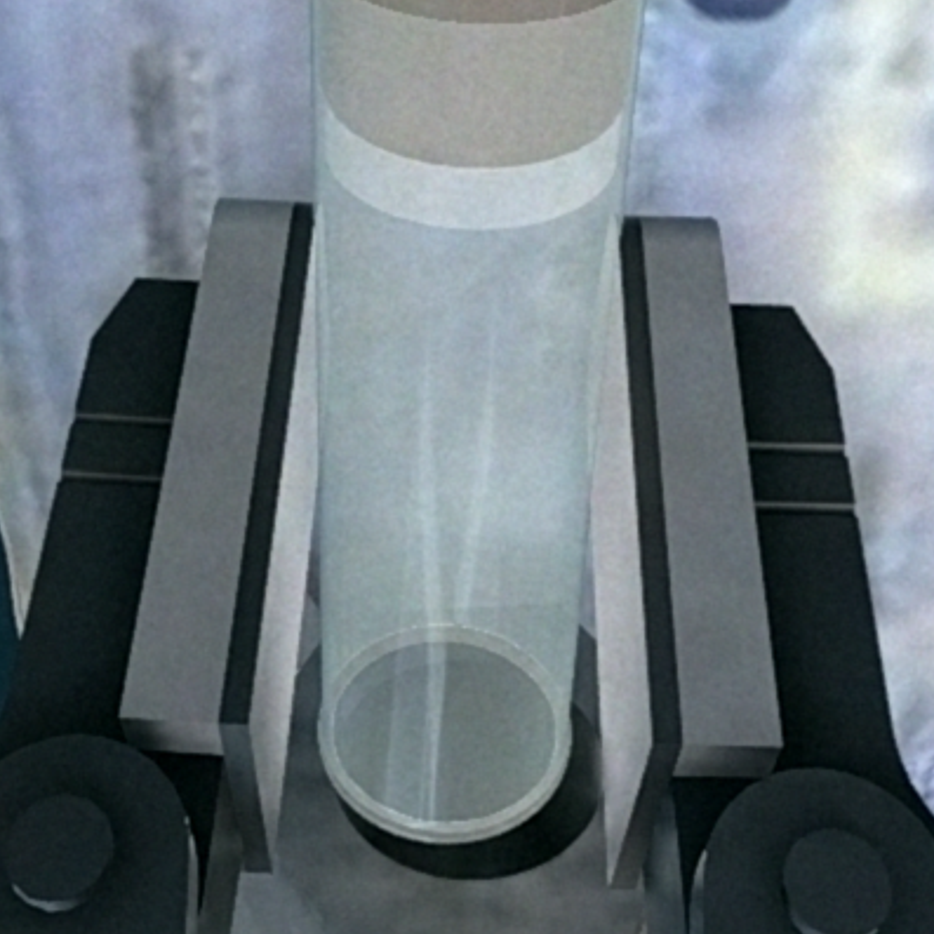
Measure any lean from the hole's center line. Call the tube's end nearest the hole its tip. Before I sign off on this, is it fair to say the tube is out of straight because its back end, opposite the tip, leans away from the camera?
No

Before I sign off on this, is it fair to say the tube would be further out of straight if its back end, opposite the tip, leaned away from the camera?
No

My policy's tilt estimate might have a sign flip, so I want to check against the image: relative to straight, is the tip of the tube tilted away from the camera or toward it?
The tip is tilted away from the camera.

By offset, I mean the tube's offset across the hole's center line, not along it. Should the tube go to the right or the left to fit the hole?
It should go to the right.

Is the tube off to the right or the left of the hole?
It's off to the left.

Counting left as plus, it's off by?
2 mm
